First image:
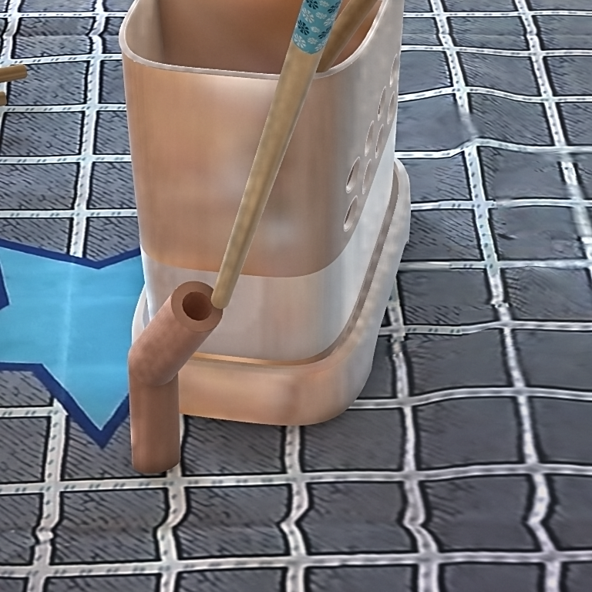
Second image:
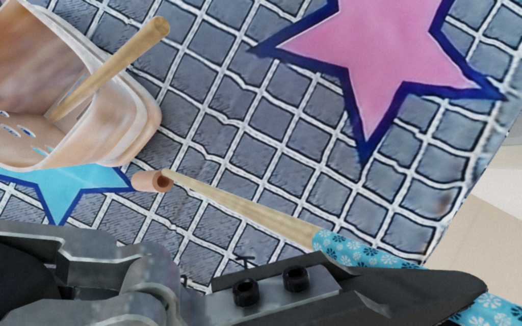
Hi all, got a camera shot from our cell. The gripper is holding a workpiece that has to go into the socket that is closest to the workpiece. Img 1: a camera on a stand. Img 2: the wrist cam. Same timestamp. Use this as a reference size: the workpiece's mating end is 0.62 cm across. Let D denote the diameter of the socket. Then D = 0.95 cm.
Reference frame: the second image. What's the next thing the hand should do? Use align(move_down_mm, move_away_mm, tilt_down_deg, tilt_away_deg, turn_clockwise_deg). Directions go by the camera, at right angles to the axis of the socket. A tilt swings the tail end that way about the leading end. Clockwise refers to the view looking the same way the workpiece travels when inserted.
align(7.2, -0.7, -10, 4, 0)

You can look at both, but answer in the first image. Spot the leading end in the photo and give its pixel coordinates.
(219, 301)

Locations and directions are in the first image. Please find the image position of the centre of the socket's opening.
(197, 306)

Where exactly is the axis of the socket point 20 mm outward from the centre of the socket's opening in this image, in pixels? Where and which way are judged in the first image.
(217, 280)

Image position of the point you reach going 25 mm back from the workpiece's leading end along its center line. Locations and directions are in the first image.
(231, 267)

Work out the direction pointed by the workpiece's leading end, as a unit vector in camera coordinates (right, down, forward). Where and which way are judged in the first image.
[-0.17, 0.40, 0.90]

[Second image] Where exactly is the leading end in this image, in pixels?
(164, 171)

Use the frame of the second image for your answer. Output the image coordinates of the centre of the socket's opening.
(163, 181)

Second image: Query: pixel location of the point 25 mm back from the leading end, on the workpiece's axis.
(177, 177)

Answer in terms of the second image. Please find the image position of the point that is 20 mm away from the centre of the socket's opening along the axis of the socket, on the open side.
(174, 181)

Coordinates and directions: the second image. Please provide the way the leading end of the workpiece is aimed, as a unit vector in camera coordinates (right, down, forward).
[-0.58, -0.13, 0.80]

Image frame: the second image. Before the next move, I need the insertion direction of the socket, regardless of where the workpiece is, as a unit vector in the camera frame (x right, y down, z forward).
[-0.65, 0.04, 0.76]

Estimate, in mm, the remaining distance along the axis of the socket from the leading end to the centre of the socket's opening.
0.9 mm

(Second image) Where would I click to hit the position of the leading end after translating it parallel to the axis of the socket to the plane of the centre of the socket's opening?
(164, 171)

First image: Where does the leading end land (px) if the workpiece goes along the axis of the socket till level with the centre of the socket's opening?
(218, 302)

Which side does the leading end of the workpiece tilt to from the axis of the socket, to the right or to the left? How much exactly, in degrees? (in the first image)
10° right
